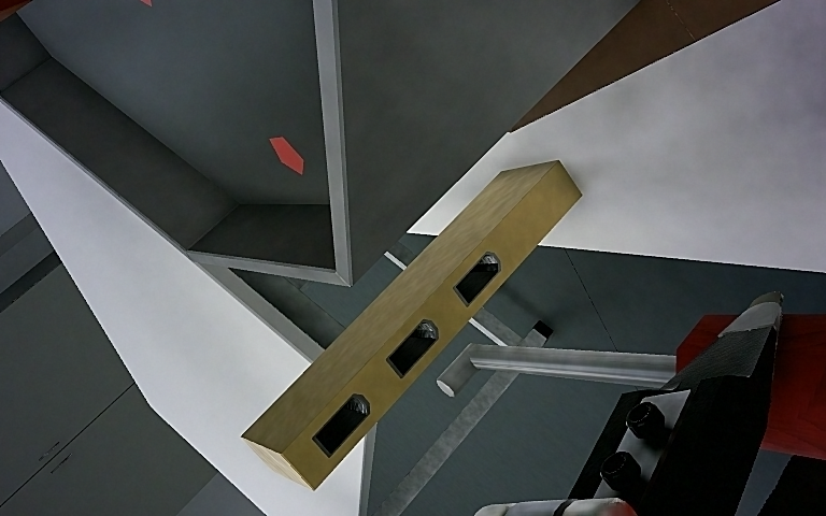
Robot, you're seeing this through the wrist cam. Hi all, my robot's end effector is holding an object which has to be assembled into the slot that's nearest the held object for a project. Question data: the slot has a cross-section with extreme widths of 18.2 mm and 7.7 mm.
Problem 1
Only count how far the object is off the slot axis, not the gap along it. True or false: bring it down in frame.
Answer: False
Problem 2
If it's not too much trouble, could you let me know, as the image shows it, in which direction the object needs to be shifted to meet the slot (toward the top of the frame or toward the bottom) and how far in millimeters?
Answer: Toward the top of the frame, 4.7 mm
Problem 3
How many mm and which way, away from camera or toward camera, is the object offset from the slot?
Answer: 4.4 mm away from the camera.
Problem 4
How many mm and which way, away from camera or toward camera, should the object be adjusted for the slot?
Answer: 4.4 mm toward the camera.
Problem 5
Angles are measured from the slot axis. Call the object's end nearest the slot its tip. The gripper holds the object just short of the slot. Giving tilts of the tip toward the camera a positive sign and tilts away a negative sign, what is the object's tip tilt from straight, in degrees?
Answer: -6°
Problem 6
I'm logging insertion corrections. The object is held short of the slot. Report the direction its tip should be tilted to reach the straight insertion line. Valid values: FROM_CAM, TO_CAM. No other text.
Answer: TO_CAM
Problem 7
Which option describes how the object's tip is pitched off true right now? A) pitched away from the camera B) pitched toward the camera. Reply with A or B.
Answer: A
